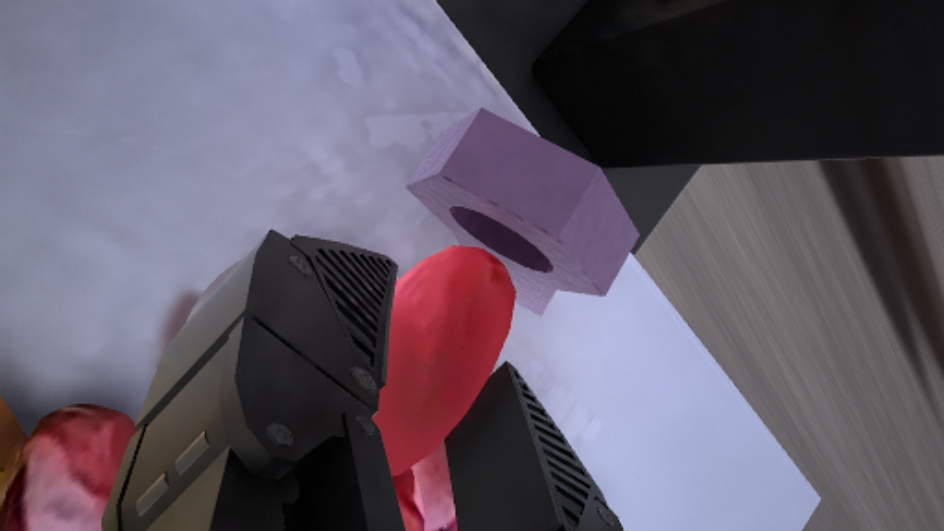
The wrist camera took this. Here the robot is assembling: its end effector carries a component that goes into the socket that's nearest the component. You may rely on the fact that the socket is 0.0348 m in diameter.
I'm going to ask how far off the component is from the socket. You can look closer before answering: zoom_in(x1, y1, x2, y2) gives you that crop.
zoom_in(260, 141, 650, 531)
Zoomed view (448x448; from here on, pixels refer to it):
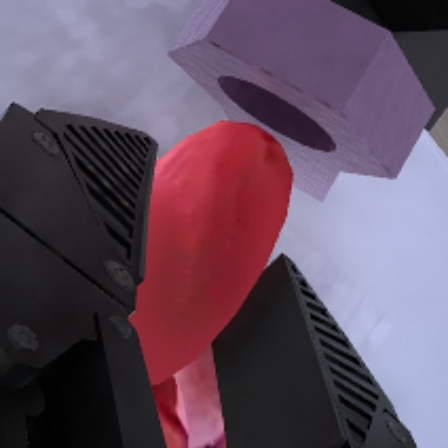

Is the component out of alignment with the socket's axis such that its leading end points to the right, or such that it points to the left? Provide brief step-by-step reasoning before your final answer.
Leading end at (266, 135)
50 mm back along its center line: (142, 300)
If it were straight, that would be at (159, 311)
The difference has a component of 20.4 px to the left
At about 4.22 px/mm, that's 20.4 / 4.22 = 4.8 mm
Its tail end leans asin(4.8 / 50) = 6° that way, so its leading end points to the right
So: right

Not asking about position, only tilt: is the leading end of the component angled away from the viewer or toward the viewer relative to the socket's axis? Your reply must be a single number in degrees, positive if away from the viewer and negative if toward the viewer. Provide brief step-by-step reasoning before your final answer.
If it were straight, the component would be seen about 79° from end-on
It's seen about 76° from end-on
Its tail end leans 79 - 76 = 3° toward the viewer, so its leading end points away from the viewer
So: 3
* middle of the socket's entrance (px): (275, 115)
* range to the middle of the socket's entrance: 16.9 cm
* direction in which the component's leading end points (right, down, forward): [0.59, -0.78, 0.22]

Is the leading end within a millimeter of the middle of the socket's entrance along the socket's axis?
no
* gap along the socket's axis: 5.8 mm
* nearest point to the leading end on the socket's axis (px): (264, 134)
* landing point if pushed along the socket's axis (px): (278, 116)
